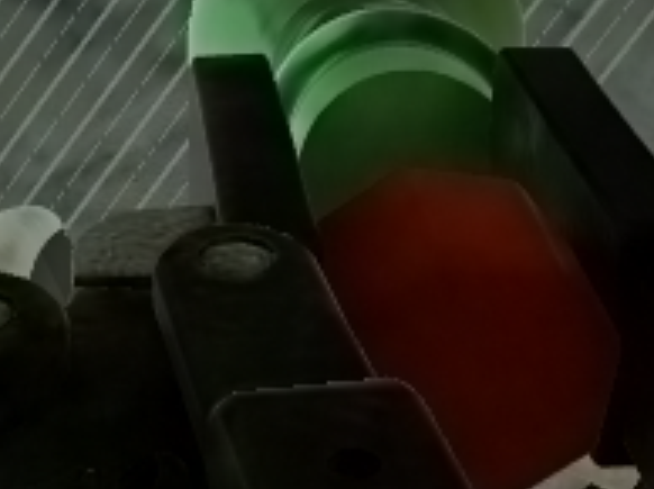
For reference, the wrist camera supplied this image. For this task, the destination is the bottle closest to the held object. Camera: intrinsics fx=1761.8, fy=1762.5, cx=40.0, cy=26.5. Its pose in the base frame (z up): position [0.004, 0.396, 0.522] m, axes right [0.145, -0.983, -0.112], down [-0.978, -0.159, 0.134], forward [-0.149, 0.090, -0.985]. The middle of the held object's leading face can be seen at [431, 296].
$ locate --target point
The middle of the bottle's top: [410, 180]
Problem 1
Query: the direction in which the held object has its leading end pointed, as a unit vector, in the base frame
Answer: [0.24, 0.15, -0.96]
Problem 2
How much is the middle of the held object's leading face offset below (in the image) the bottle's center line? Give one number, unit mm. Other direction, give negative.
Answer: 4
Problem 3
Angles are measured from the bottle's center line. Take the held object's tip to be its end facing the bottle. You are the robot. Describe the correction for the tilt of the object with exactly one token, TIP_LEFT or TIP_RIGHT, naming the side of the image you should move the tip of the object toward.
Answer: TIP_RIGHT
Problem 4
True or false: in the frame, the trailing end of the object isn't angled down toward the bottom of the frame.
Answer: False
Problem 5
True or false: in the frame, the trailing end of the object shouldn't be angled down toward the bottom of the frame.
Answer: True
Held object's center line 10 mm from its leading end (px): [459, 365]
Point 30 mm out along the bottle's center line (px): [446, 263]
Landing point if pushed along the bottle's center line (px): [403, 220]
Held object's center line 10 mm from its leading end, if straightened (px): [445, 333]
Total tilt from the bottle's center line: 16.8 deg
